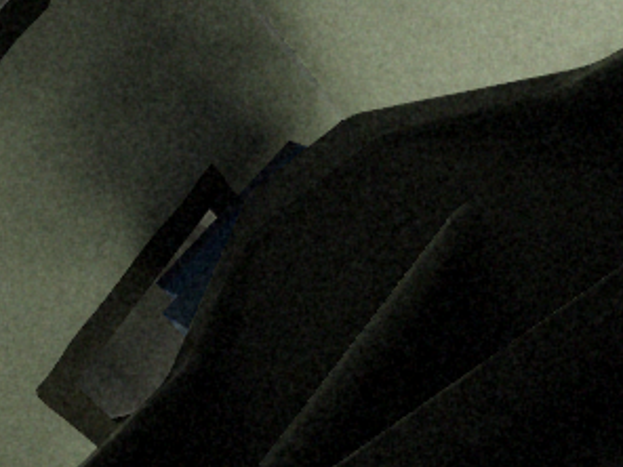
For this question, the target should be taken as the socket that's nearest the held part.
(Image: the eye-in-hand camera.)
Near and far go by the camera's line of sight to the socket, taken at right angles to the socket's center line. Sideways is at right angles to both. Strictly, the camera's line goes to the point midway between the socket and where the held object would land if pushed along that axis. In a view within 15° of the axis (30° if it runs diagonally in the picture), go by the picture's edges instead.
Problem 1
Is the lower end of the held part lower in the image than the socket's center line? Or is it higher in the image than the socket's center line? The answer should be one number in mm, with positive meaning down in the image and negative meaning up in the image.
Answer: -9.1
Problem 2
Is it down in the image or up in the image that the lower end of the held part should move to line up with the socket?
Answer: down
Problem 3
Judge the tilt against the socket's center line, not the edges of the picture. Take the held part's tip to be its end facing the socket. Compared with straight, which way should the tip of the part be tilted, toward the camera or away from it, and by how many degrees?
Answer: Toward the camera, 19°
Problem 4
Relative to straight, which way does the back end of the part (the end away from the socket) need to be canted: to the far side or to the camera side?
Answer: Far side
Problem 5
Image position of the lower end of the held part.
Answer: [254, 243]
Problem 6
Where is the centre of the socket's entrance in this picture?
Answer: [175, 325]
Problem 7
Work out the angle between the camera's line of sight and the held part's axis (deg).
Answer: 24°
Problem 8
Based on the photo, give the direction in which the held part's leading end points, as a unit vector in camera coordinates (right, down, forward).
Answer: [-0.39, 0.05, 0.92]
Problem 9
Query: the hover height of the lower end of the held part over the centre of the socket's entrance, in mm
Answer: 4.5 mm
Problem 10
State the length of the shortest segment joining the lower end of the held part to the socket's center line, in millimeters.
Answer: 9.1 mm
